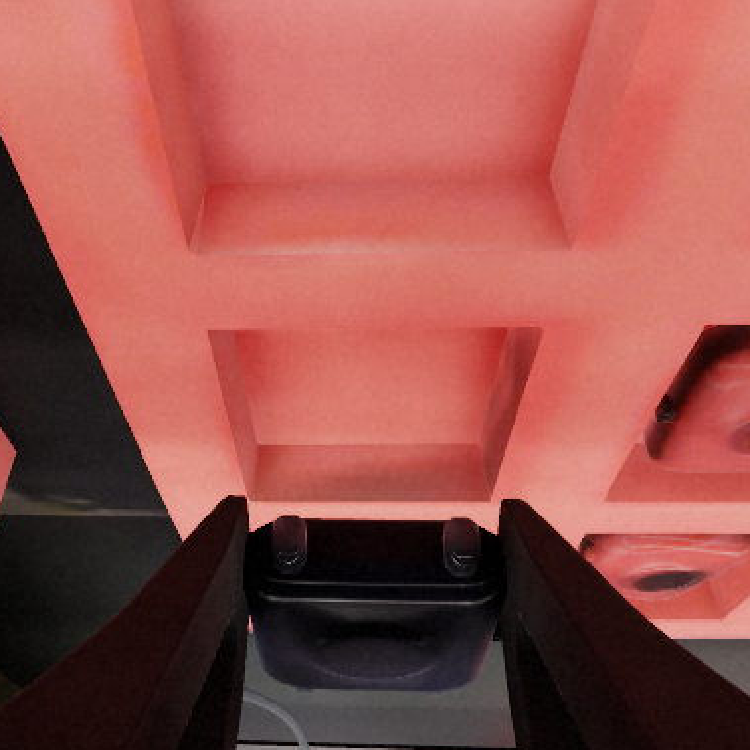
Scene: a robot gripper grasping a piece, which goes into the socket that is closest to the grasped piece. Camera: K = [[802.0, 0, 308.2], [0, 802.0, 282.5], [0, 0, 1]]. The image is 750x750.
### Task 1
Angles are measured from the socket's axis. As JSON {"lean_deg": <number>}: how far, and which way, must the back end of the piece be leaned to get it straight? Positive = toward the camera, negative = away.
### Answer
{"lean_deg": -6}
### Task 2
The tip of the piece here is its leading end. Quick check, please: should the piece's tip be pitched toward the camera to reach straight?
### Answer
Yes
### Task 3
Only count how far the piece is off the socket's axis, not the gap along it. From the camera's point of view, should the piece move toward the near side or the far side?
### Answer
Toward the far side.
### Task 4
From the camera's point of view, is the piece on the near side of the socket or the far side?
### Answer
The near side.
